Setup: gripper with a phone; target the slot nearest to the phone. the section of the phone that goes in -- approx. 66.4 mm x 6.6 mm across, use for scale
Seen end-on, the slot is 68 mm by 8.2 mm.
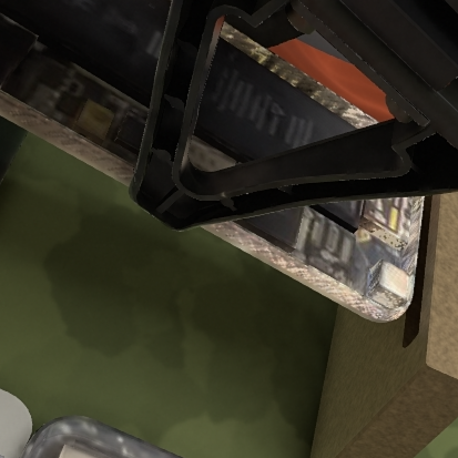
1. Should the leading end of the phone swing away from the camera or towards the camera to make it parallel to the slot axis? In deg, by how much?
towards, 4 degrees
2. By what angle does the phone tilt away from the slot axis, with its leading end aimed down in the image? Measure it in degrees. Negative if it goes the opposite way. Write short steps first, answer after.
Leading end at x=415, y=239
50 mm back along its center line: x=248, y=137
If it were straight, that would be at x=238, y=154
The difference has a component of 19.4 px up in the image
At about 4.19 px/mm, that's 19.4 / 4.19 = 4.6 mm
Its tail end leans asin(4.6 / 50) = 5° that way, so its leading end points down in the image
Answer: 5
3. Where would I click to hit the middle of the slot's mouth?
x=420, y=247
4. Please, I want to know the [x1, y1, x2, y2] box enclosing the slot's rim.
[401, 157, 436, 353]
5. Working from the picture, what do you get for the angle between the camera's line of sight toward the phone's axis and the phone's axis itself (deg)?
70 degrees
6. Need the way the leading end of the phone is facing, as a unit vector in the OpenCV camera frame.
[0.82, 0.44, 0.36]
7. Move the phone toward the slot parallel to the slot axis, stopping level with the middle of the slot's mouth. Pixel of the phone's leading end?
x=423, y=243
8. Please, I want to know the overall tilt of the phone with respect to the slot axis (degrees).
7 degrees
